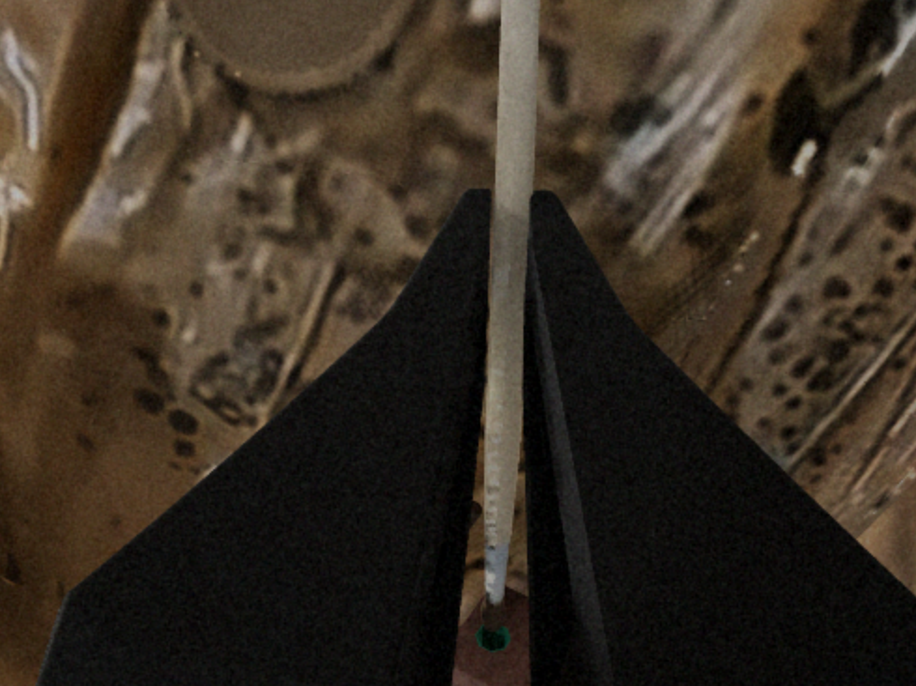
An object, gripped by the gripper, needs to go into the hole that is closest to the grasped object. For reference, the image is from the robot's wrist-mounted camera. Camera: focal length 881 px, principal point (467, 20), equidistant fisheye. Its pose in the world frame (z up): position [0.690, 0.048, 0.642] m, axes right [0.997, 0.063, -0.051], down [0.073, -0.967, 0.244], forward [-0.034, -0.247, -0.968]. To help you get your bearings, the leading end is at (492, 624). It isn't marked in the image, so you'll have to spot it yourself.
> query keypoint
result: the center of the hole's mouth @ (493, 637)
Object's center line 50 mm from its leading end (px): (498, 523)
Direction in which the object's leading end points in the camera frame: [0.00, 0.88, 0.47]
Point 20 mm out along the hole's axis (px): (497, 601)
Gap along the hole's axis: 1.5 mm
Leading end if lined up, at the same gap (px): (493, 634)
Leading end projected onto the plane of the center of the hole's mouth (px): (492, 626)

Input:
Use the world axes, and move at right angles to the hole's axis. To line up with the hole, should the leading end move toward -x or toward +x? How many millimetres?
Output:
+x, 0.3 mm

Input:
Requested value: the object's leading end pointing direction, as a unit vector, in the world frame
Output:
[0.05, -0.97, -0.24]

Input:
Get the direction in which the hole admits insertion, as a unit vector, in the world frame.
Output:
[0.03, -0.98, -0.21]

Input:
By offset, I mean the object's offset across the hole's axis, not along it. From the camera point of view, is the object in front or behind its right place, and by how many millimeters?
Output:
Behind, 2.8 mm

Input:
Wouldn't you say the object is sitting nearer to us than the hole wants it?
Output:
No

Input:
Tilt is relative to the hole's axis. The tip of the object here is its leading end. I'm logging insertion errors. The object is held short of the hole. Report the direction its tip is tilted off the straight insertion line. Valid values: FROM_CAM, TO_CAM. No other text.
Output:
FROM_CAM

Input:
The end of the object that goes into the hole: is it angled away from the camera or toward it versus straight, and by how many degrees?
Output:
Away from the camera, 2°

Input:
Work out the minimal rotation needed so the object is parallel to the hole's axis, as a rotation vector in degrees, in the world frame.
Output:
[-2, 0, -1]

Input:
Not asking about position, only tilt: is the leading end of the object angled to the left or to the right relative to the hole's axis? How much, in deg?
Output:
Right, 1 degree
